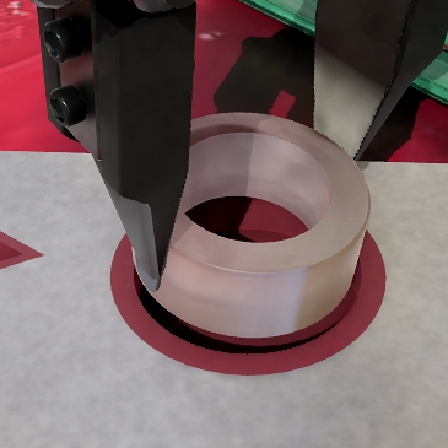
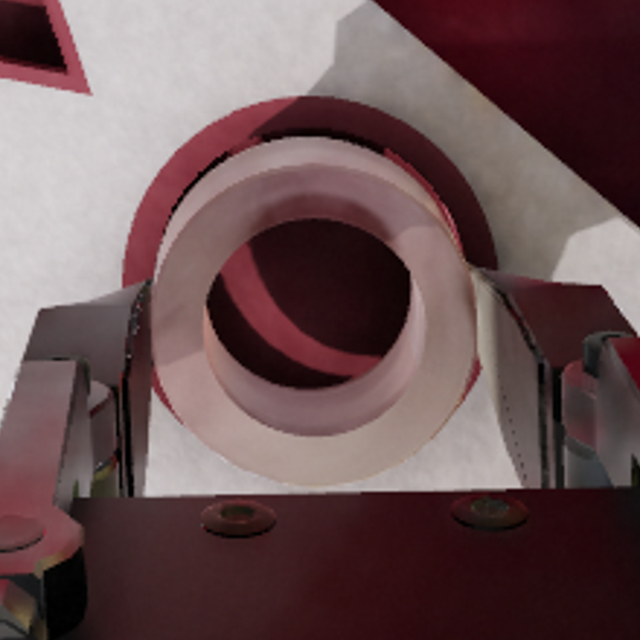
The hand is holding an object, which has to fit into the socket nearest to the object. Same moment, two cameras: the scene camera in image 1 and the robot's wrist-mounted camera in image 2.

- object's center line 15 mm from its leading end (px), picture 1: (250, 189)

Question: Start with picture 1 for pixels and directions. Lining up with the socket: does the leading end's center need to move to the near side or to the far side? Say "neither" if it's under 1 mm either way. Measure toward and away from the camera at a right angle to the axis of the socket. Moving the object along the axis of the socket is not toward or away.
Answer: neither
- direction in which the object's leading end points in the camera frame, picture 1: [-0.04, 0.76, 0.65]
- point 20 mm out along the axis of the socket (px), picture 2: (313, 314)

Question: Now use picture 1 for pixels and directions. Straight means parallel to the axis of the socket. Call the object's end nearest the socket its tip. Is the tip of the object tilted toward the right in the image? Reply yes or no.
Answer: no

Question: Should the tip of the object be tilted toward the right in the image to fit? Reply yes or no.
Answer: yes
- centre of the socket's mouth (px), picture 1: (246, 264)

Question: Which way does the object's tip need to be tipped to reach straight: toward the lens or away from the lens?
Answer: Toward the lens, by 5°.
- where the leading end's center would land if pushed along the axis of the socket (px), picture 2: (307, 282)
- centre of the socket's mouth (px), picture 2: (309, 285)
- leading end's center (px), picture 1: (243, 247)
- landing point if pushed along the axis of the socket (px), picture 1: (243, 264)
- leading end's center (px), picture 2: (307, 287)
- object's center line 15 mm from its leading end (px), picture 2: (313, 324)
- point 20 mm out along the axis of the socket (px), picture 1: (245, 182)

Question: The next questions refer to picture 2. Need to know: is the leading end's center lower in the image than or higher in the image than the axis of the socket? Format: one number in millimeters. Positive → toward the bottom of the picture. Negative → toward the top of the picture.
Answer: -0.4

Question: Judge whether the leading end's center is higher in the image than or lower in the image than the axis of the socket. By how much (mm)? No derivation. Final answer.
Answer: higher, 0.4 mm
